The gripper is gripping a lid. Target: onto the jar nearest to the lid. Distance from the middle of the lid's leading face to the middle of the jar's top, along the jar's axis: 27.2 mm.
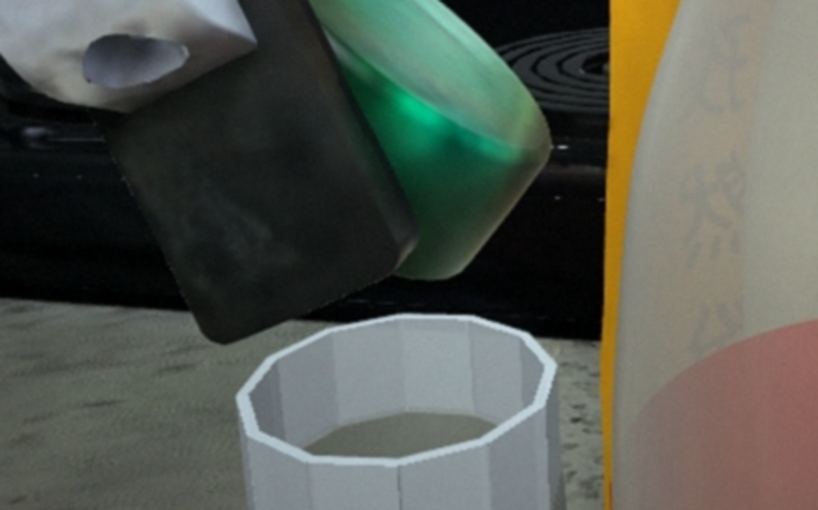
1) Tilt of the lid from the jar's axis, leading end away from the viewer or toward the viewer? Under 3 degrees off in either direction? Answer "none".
Away
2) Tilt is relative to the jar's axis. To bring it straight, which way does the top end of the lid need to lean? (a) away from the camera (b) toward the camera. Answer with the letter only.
a
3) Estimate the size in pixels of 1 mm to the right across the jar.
8.7
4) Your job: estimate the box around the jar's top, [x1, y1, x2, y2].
[236, 313, 555, 466]
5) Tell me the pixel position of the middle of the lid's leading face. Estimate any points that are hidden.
(320, 149)
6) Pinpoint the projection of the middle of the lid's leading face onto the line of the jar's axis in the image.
(382, 156)
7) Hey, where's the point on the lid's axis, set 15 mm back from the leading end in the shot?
(397, 48)
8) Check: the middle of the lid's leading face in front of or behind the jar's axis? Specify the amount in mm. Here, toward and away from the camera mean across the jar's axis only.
Behind, 4.7 mm
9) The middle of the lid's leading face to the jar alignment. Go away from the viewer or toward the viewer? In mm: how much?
Toward, 4.7 mm
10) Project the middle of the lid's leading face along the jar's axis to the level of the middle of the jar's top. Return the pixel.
(339, 369)
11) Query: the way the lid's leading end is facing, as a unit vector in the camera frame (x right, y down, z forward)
[-0.62, 0.76, 0.19]
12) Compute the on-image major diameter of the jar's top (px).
321 px
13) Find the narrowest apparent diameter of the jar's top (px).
148 px
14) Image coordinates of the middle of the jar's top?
(399, 380)
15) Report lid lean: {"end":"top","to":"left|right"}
{"end":"top","to":"right"}
